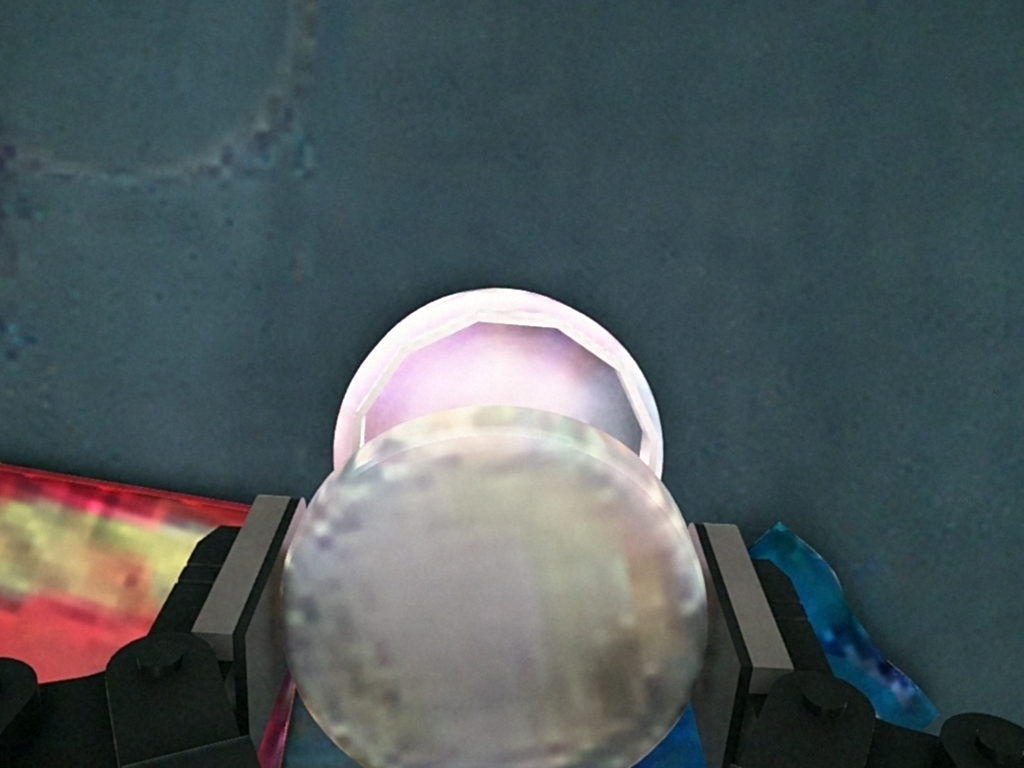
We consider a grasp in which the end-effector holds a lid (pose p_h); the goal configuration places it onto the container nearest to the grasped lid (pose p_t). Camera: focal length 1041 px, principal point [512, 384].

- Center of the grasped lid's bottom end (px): [495, 597]
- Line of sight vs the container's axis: 15°

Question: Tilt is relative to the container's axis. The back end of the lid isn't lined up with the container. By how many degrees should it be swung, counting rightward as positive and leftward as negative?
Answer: +5°

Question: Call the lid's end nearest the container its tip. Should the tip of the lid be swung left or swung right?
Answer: It should be swung left.

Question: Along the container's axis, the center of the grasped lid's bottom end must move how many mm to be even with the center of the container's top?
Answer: Can't tell exactly when looking along the axis: about 21 to 40 mm. A side view would help.
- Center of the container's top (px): [505, 468]
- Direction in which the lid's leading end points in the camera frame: [0.01, -0.32, 0.95]

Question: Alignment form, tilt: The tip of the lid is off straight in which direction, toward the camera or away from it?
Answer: The tip is off straight by 8° toward the camera.

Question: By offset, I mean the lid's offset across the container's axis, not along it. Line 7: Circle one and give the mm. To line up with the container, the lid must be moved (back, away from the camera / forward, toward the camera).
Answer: Forward, toward the camera, 11 mm

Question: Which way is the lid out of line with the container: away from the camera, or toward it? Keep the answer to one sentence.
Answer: It is out of line away from the camera.
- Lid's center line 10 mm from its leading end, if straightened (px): [498, 624]
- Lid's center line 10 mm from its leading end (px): [493, 635]
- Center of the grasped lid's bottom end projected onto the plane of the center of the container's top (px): [487, 534]
